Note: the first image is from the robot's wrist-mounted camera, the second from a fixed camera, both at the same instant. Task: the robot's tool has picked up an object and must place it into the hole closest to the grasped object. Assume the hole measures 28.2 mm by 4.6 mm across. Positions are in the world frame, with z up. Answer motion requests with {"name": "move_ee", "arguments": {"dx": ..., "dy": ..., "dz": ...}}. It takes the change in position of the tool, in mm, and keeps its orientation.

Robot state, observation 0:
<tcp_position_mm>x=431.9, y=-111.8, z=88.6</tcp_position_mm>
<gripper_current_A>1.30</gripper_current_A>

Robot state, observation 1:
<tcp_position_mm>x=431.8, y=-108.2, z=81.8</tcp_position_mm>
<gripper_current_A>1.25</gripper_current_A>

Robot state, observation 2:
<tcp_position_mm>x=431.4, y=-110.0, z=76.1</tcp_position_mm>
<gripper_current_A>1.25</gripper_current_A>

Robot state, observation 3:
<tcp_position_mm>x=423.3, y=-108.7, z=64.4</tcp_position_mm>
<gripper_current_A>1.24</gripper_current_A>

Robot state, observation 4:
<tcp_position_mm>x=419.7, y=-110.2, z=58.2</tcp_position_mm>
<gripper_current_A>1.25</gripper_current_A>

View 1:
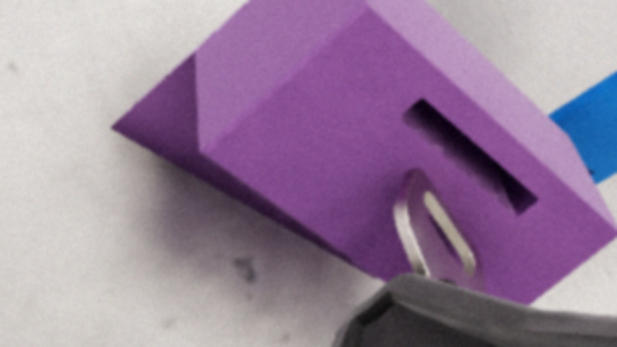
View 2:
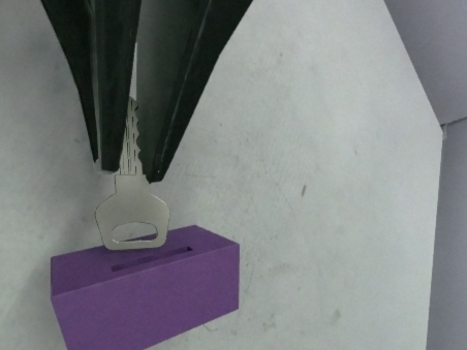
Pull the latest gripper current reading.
1.25 A
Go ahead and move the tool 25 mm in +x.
{"name": "move_ee", "arguments": {"dx": 25.0, "dy": 0.0, "dz": 0.0}}
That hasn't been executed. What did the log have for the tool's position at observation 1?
x=431.8, y=-108.2, z=81.8
